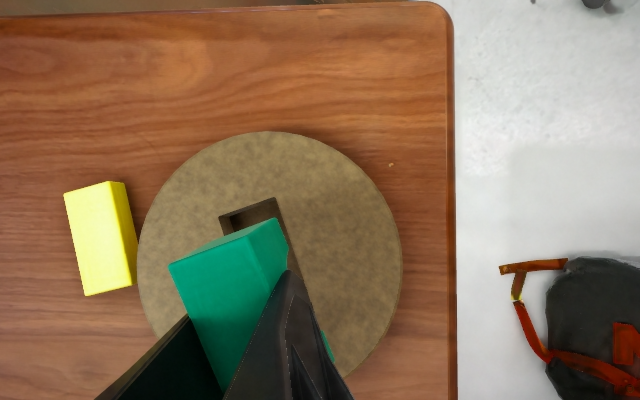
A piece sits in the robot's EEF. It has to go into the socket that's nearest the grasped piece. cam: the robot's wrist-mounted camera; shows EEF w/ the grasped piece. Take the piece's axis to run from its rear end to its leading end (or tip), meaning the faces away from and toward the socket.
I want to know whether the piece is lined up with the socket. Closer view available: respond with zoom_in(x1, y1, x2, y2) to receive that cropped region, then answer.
zoom_in(130, 50, 480, 400)
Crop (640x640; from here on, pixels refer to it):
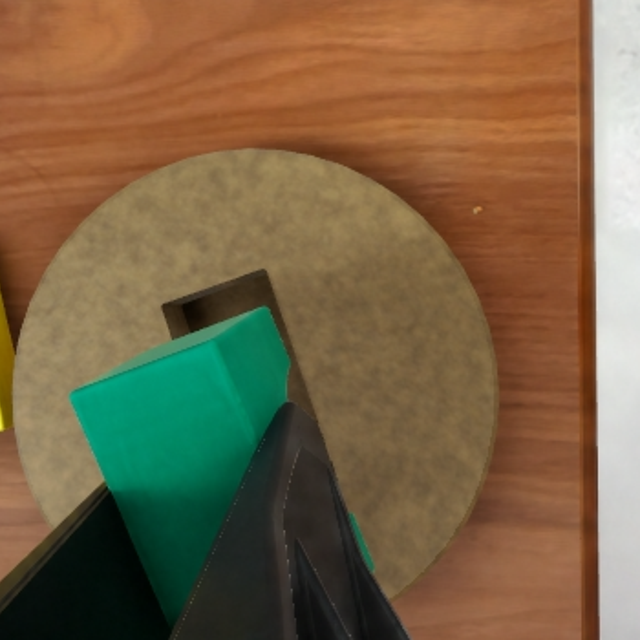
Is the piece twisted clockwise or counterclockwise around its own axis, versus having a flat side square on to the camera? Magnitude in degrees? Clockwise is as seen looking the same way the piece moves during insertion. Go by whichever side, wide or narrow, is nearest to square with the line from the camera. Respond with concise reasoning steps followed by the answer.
Across its leading end, its midline runs from [206, 327] to [314, 584]
Square to the camera, that would run from [148, 373] to [376, 544]
So it's rolled about 33° clockwise
Answer: 33° clockwise
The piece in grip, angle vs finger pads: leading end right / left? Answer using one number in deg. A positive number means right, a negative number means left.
1
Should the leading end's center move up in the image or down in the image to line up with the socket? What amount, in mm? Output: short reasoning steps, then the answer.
Leading end at [261, 458], socket at [248, 393]
Gap along the axis ≈ 40.9 mm
Pushed straight in, it lands at [291, 422]
Its miss has a component of 28.8 px down in the image
Scale that way ≈ 3.69 px/mm
Offset = 28.8 / 3.69 = 7.8 mm
Answer: 7.8 mm up
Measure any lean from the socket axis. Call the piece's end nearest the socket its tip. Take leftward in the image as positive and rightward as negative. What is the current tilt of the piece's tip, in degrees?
-6°
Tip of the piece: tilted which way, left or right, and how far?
6° to the right
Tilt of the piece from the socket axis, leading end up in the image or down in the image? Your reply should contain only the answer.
up
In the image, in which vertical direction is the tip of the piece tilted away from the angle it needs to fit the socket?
Up
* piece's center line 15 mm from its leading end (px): [237, 491]
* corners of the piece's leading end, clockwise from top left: [147, 349], [268, 303], [376, 568], [254, 600]
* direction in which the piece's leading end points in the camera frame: [0.18, -0.15, 0.97]
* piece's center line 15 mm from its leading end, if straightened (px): [245, 476]
